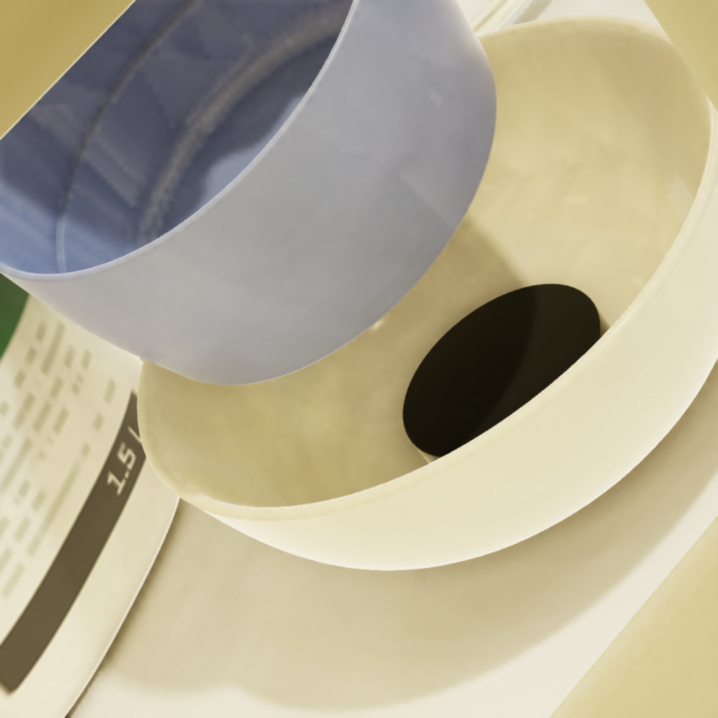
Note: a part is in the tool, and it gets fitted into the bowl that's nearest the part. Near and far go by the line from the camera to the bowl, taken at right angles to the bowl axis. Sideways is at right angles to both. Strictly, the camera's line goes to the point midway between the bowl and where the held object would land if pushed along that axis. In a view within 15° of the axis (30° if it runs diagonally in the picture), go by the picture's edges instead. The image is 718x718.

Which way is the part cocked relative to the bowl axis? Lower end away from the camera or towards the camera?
away

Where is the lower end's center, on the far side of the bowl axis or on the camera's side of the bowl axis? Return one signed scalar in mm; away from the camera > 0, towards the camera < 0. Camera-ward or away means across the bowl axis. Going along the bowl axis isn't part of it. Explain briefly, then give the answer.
Lower end at [313, 194], bowl at [413, 253]
Gap along the axis ≈ 15.0 mm
Pushed straight in, it lands at [352, 243]
Its miss has a component of 45.5 px away from the camera
Scale that way ≈ 2.37 px/mm
Offset = 45.5 / 2.37 = 19.2 mm
Answer: 19.2

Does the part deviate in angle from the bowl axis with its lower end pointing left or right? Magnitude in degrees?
7 deg right

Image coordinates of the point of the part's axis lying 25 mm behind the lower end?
[240, 127]

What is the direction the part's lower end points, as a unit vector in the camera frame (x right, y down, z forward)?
[0.58, 0.50, 0.64]

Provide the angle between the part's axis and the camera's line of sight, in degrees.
53
